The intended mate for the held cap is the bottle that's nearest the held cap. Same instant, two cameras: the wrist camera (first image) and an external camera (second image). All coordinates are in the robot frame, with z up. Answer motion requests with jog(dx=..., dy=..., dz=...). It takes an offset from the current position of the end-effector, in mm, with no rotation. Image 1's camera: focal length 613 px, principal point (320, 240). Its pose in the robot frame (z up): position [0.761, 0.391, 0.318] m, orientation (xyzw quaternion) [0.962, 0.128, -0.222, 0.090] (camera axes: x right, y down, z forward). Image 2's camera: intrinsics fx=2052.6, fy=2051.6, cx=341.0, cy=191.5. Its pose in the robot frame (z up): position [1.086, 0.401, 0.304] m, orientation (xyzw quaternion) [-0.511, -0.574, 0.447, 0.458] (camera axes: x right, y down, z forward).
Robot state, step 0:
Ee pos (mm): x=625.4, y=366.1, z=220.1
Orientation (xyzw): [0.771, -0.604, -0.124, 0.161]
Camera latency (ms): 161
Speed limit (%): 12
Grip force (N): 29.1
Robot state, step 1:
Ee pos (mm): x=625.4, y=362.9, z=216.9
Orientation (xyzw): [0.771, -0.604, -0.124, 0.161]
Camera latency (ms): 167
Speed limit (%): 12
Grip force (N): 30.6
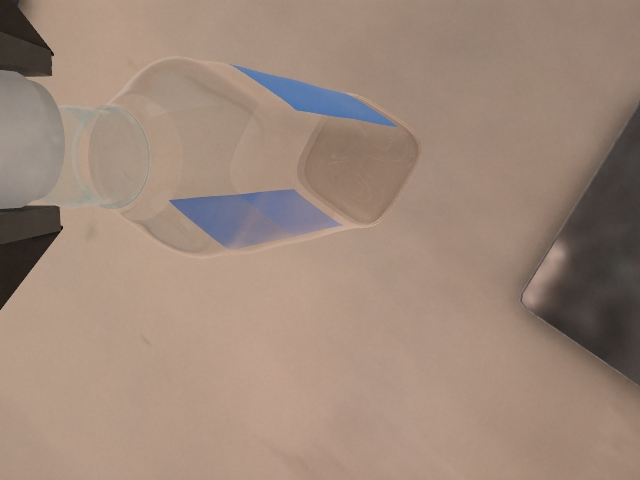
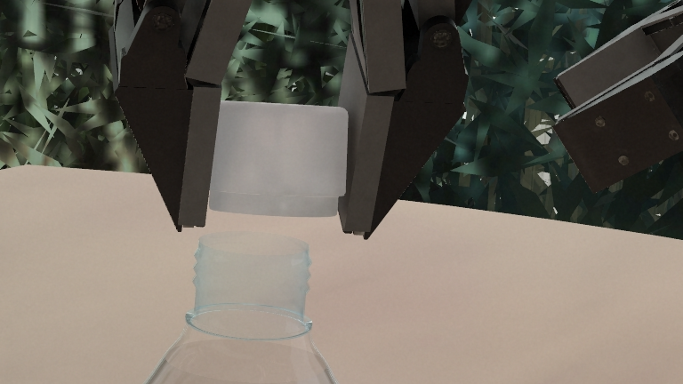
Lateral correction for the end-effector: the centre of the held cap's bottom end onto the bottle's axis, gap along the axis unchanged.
jog(dx=0.7, dy=-3.8, dz=0.0)

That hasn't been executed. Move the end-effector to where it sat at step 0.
jog(dx=0.0, dy=3.2, dz=3.2)
